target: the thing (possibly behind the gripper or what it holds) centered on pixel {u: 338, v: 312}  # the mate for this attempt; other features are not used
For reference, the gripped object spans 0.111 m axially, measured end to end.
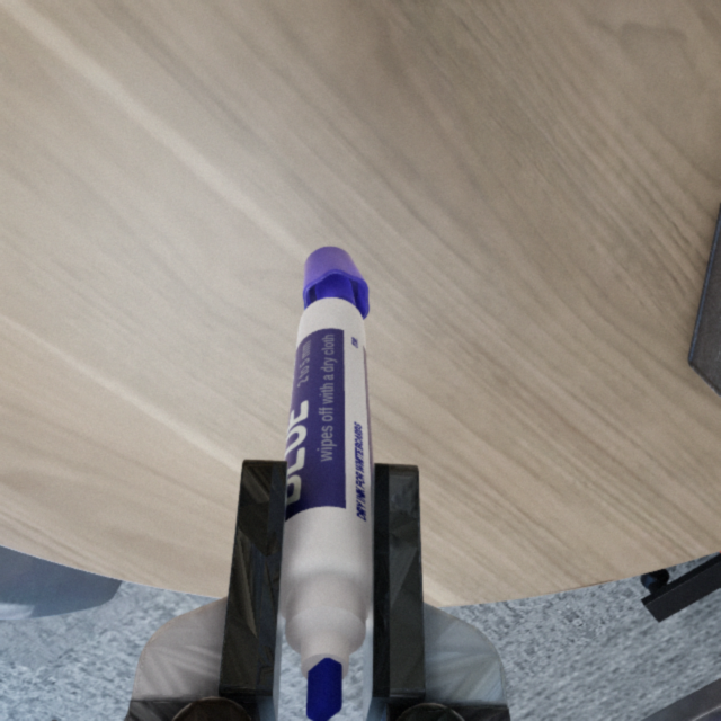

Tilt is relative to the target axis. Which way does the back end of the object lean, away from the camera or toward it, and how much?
Toward the camera, 1.6 degrees.

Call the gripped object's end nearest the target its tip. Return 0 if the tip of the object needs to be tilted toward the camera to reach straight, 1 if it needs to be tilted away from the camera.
0

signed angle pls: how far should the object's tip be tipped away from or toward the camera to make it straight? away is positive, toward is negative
-1.6°

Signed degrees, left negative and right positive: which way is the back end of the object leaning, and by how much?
-5.7°

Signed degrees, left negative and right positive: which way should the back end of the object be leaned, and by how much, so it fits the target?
+5.7°

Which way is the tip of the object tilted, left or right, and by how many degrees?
Right, 5.7 degrees

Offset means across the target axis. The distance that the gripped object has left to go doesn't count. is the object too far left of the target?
yes

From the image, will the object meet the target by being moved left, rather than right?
No
